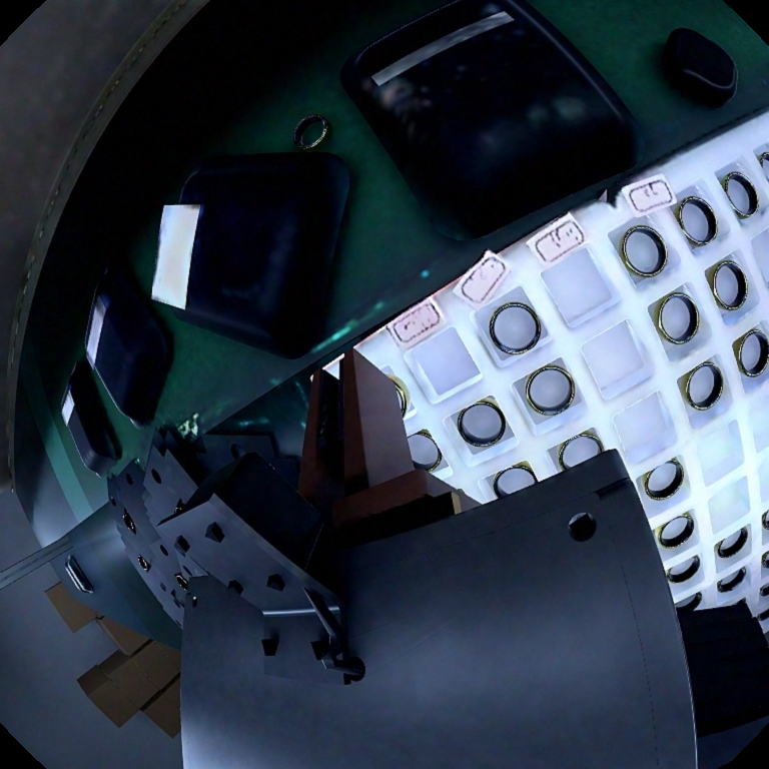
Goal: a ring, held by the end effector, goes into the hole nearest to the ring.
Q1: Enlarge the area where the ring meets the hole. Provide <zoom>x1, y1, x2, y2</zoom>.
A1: <zoom>320, 290, 490, 460</zoom>
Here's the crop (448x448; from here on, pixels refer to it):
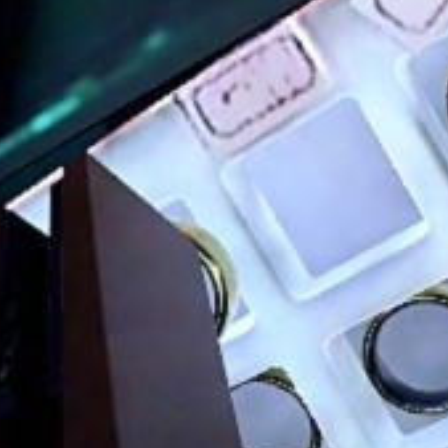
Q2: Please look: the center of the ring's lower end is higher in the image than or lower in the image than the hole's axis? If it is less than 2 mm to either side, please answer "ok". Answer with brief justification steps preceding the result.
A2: Leading end at [171, 285], hole at [159, 291]
Gap along the axis ≈ 14.3 mm
Pushed straight in, it lands at [199, 264]
Its miss has a component of 31.9 px toward the top of the picture
Scale that way ≈ 5.3 px/mm
Offset = 31.9 / 5.3 = 6.0 mm
So: higher
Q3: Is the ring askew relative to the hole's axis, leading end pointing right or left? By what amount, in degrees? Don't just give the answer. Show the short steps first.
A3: Leading end at [171, 285]
10 mm back along its center line: [150, 302]
If it were straight, that would be at [149, 301]
The difference has a component of 1.5 px right
At about 5.99 px/mm, that's 1.5 / 5.99 = 0.3 mm
Its rear end leans asin(0.3 / 10) = 2° that way, so its leading end points left
So: 2° left
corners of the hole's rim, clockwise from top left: [66, 262], [179, 192], [257, 323], [140, 384]
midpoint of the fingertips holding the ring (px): [91, 236]
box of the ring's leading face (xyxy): [106, 216, 239, 351]
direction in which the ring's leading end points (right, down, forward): [0.33, -0.24, 0.91]
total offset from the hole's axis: 9.9 mm
